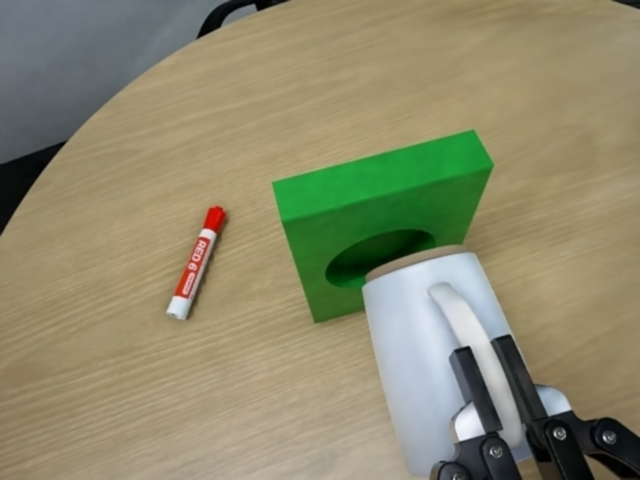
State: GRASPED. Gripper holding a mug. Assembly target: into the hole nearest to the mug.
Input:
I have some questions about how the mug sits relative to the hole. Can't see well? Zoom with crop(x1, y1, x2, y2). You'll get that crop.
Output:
crop(190, 70, 570, 450)
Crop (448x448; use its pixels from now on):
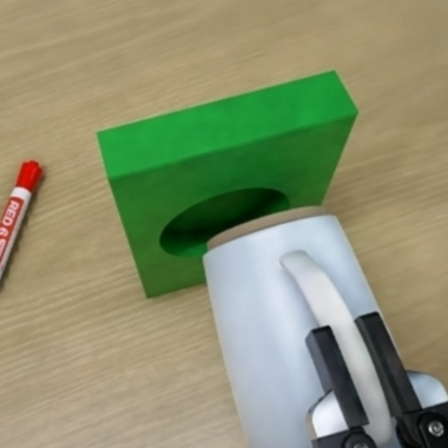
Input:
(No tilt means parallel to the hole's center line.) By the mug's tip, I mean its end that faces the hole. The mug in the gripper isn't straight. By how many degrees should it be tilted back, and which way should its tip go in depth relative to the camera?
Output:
14.1°, tip away from the camera
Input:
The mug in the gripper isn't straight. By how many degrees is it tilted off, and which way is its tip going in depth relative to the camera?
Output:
14.1°, tip toward the camera
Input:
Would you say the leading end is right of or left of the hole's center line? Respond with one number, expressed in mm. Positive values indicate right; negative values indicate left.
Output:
22
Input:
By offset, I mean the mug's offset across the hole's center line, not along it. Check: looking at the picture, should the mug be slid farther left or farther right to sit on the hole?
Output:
Farther left
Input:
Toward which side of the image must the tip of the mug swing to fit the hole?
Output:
Left
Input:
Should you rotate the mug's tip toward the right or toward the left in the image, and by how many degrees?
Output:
Toward the left, 2.9°
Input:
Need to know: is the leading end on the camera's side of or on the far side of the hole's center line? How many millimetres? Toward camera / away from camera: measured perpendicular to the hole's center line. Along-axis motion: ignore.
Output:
Camera's side, 9 mm
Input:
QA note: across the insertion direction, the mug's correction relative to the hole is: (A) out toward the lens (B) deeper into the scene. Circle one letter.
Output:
B
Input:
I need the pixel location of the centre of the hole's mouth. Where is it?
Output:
(224, 225)
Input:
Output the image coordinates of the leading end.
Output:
(264, 226)
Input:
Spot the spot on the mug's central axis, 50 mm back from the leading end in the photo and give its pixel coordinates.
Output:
(292, 311)
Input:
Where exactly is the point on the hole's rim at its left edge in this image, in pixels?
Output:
(162, 248)
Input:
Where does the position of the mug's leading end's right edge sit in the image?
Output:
(323, 208)
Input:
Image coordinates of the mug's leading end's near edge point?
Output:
(261, 216)
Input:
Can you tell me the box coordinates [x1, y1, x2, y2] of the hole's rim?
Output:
[159, 187, 289, 257]
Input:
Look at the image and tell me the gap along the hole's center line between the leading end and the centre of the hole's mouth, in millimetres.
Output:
13 mm
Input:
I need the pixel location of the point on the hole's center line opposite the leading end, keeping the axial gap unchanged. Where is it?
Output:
(231, 244)
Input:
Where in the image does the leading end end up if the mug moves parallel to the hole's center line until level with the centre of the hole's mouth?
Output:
(256, 207)
